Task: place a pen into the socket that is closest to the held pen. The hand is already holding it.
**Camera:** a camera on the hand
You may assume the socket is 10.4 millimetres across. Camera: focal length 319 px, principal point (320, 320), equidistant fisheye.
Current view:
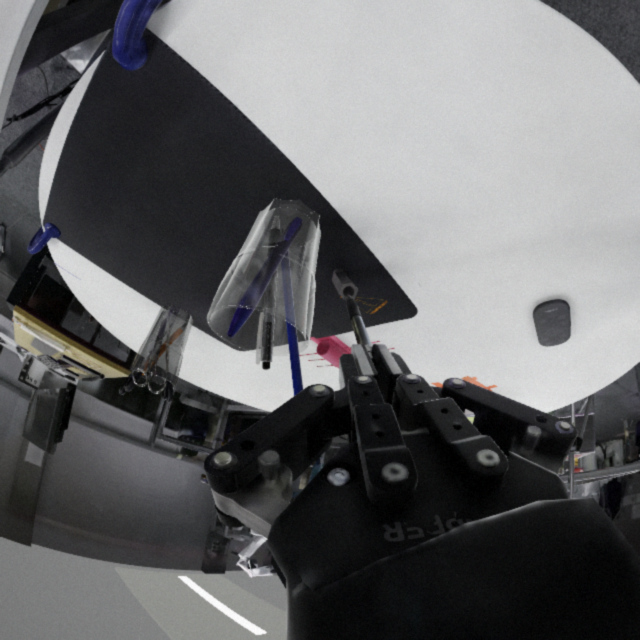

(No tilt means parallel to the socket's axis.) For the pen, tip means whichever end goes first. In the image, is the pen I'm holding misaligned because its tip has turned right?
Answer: Yes
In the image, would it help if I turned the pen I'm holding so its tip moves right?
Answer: No
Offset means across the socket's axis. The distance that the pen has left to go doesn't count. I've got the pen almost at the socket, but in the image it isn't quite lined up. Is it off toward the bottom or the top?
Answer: bottom
